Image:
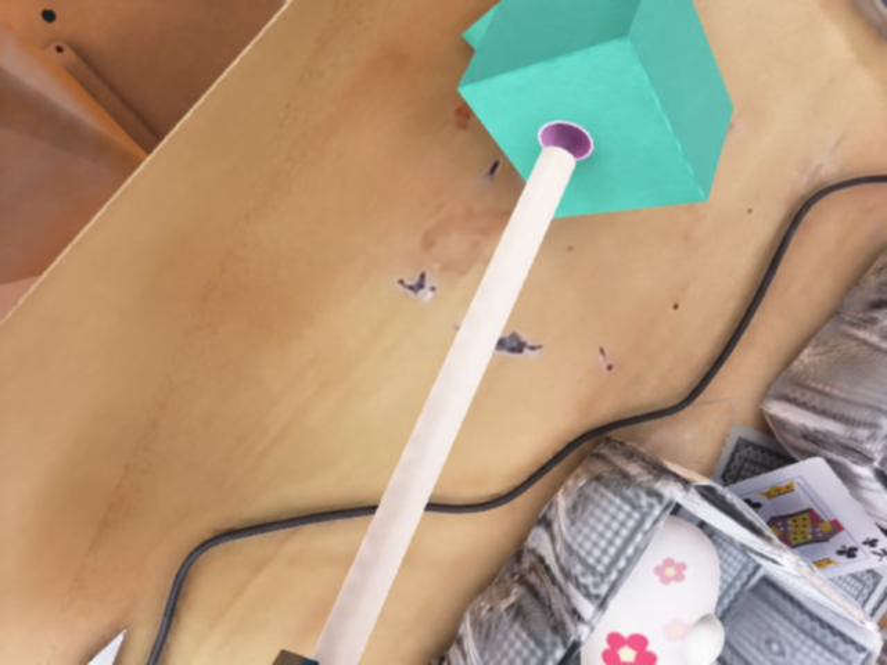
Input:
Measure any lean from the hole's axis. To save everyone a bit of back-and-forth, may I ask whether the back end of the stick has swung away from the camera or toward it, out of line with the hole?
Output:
Away
